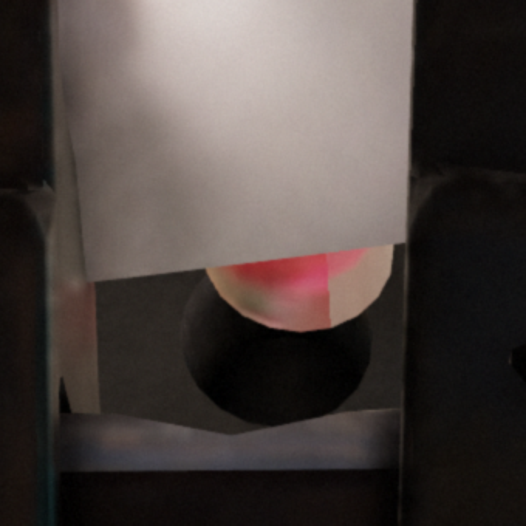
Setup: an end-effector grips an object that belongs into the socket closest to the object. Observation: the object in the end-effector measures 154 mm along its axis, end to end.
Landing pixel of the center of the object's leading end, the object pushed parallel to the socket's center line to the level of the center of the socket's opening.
[316, 392]
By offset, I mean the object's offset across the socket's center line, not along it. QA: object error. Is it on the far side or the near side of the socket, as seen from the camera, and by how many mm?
Near side, 7 mm
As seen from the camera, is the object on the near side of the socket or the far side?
near
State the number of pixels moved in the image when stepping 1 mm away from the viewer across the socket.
8.2
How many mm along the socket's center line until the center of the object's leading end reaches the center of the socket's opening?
41 mm
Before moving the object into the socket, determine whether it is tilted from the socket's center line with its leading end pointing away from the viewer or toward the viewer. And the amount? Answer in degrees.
7.2 deg toward
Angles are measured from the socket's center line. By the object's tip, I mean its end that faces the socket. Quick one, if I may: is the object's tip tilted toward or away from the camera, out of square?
Toward
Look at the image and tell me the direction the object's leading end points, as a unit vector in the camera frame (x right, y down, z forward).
[0.10, 0.67, 0.74]
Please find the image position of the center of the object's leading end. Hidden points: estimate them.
[297, 248]
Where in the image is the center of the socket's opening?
[275, 335]
